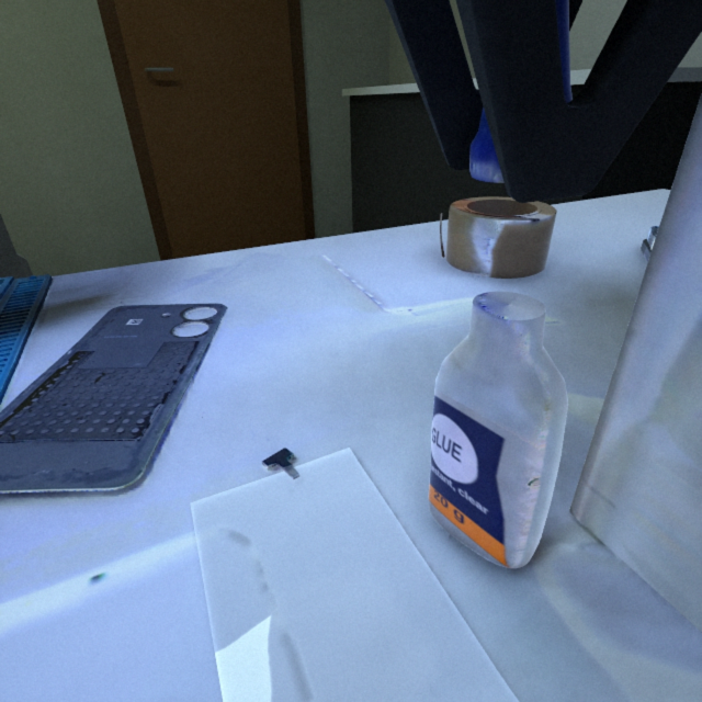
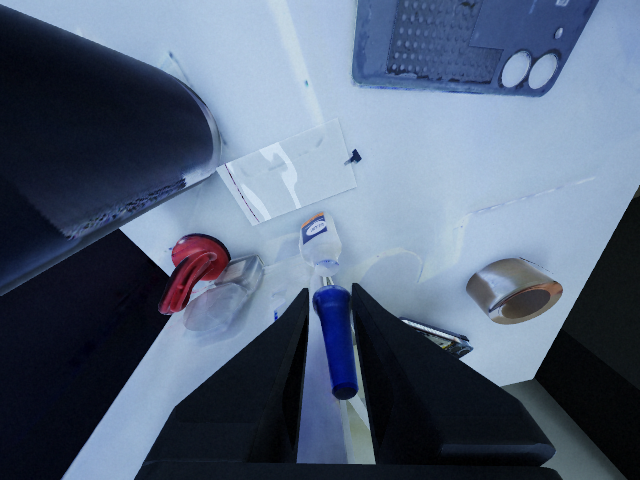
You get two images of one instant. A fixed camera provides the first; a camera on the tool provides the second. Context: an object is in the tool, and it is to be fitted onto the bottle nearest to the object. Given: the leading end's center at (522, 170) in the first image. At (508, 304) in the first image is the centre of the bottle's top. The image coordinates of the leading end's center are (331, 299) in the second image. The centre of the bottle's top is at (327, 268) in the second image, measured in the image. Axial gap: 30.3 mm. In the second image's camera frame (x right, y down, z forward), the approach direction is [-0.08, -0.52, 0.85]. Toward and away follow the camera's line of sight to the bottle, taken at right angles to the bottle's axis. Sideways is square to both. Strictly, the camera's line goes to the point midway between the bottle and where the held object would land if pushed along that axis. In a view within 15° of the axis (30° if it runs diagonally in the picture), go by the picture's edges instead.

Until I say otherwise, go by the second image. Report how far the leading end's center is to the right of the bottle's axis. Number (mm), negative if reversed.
-0.4
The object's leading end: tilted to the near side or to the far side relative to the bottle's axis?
far side
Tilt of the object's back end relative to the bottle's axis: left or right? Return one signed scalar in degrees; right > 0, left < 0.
-0.3
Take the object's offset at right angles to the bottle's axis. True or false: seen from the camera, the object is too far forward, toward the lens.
True
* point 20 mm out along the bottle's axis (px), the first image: (522, 219)
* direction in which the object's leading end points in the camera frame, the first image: [0.14, 0.84, 0.52]
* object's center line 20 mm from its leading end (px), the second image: (336, 327)
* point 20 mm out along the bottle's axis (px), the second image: (330, 288)
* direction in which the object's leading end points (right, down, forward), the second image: [-0.05, -0.42, 0.91]
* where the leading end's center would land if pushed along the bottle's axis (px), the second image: (326, 266)
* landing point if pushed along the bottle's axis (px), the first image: (501, 305)
